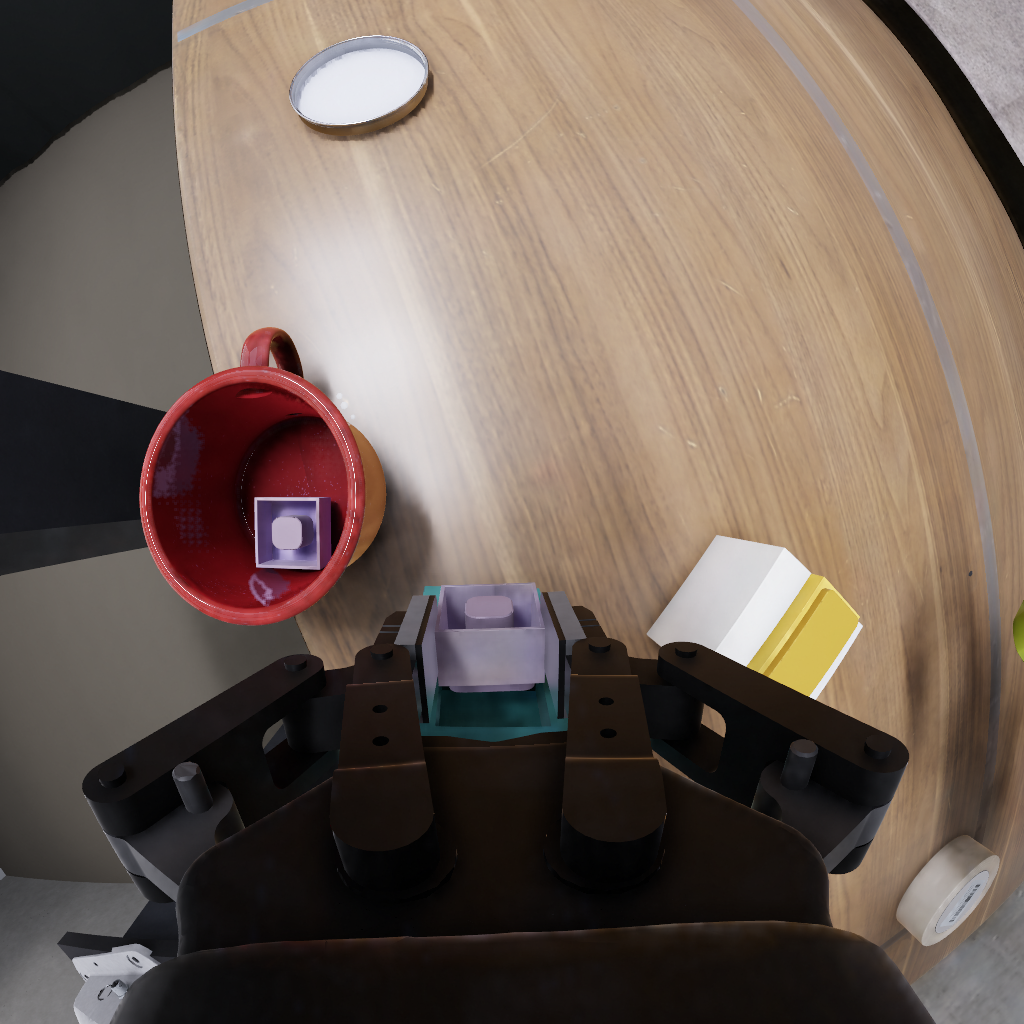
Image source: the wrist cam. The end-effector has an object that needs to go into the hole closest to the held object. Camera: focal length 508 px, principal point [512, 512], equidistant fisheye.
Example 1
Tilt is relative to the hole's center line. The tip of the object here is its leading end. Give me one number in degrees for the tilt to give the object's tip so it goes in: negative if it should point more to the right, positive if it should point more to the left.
+4°
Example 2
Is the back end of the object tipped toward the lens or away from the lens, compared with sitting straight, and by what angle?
Away from the lens, 2°
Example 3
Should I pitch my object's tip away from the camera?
Yes.
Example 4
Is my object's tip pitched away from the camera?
No.
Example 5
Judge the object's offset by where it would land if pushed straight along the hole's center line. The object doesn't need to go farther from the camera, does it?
No, it doesn't.
